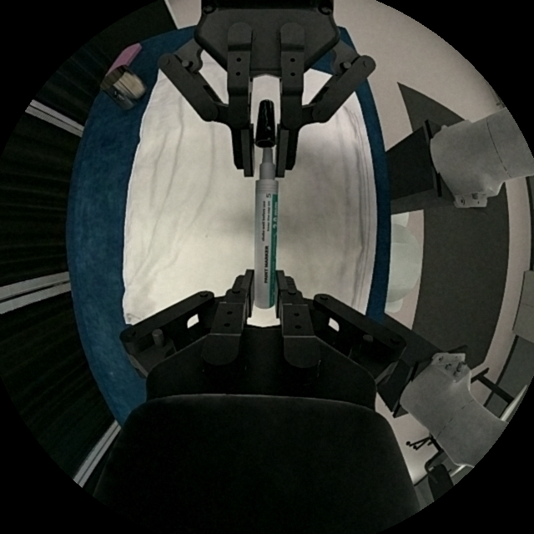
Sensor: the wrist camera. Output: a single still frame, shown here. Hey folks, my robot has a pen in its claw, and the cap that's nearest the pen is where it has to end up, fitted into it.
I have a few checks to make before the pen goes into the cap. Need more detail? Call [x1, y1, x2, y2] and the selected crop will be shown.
[230, 100, 330, 200]
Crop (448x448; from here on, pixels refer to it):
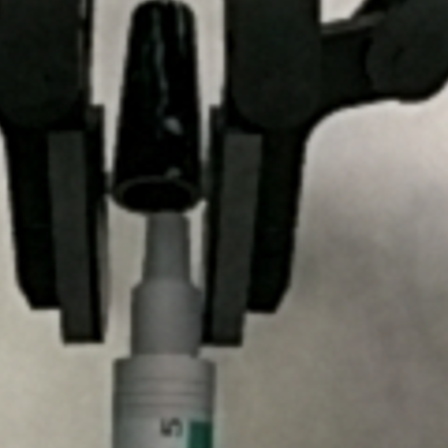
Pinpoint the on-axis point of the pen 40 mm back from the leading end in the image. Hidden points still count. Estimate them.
(163, 413)
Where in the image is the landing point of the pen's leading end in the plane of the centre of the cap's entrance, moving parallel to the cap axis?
(169, 176)
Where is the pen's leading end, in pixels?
(169, 182)
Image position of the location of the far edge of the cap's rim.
(156, 211)
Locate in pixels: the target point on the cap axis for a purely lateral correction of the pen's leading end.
(156, 202)
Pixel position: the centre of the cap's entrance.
(156, 196)
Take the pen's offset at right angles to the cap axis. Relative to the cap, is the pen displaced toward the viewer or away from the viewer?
Toward the viewer
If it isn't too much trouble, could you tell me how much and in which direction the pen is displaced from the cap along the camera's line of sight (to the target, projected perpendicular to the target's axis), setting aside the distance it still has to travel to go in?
7.6 mm toward the camera
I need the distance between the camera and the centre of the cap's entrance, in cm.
16.2 cm
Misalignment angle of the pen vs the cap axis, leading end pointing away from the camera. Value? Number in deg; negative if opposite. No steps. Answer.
-9
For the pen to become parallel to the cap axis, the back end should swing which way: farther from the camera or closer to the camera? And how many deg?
closer, 9°
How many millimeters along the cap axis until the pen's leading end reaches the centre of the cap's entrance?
1.1 mm
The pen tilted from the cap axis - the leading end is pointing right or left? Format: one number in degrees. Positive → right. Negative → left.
0
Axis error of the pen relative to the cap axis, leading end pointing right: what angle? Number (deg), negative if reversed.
0
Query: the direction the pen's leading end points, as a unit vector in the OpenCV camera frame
[0.02, -0.96, -0.28]
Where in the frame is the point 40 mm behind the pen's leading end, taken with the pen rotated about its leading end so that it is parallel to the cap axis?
(162, 406)
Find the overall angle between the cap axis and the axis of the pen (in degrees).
9°
